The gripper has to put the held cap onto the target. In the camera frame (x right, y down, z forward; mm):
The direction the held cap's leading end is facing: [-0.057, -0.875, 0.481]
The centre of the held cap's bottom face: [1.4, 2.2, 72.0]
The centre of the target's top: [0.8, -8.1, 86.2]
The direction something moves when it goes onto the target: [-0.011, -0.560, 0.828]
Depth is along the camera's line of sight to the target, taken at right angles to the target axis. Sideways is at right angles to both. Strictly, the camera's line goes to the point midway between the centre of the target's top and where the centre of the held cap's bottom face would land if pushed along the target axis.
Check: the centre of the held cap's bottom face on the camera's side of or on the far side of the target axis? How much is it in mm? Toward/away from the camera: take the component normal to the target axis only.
Far side, 0.6 mm
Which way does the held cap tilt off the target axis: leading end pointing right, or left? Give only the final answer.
Left
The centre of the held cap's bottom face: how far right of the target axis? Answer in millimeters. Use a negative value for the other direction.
0.4
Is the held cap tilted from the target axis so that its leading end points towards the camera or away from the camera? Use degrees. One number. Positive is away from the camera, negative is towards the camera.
-27.2
